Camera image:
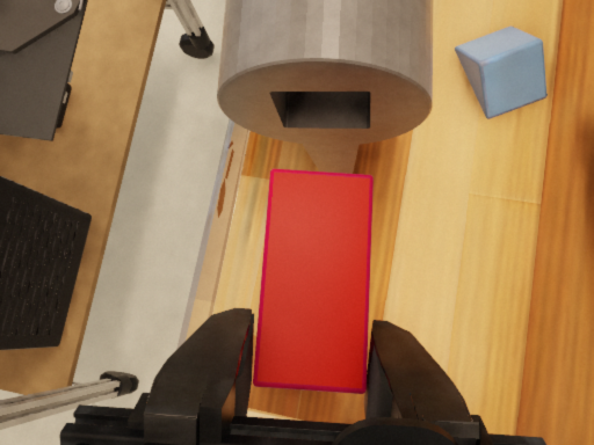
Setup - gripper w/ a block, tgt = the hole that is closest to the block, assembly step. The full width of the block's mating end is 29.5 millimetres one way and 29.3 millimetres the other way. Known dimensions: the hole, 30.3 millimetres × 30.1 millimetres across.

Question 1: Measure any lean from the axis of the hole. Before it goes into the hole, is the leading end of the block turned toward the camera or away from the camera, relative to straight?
away
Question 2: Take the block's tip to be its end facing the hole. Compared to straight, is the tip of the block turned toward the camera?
No
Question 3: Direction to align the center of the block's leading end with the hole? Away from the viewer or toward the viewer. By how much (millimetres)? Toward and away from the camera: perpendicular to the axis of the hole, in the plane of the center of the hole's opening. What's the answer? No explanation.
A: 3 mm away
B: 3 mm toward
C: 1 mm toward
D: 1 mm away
A
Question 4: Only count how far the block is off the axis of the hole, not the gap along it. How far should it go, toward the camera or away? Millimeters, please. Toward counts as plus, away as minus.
-3 mm
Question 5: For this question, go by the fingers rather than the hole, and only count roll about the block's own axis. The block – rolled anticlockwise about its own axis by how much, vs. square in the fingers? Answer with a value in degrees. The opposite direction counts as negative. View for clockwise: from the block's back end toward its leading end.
0
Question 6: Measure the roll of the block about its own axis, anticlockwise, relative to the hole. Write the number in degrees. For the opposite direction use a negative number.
-8
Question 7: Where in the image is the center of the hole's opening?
[323, 111]
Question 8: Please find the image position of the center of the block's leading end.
[319, 186]
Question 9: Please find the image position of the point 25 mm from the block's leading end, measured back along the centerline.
[315, 265]
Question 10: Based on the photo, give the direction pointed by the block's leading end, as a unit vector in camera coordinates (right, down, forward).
[0.07, -0.97, 0.24]
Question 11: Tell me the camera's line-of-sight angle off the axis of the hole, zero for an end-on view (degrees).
67
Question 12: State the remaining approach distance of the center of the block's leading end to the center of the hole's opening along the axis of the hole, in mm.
26 mm
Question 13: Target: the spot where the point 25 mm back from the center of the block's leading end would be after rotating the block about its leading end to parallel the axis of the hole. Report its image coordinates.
[315, 266]
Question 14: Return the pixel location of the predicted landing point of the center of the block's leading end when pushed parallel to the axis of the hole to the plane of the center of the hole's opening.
[323, 108]
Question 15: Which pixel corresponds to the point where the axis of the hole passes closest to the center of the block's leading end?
[319, 188]
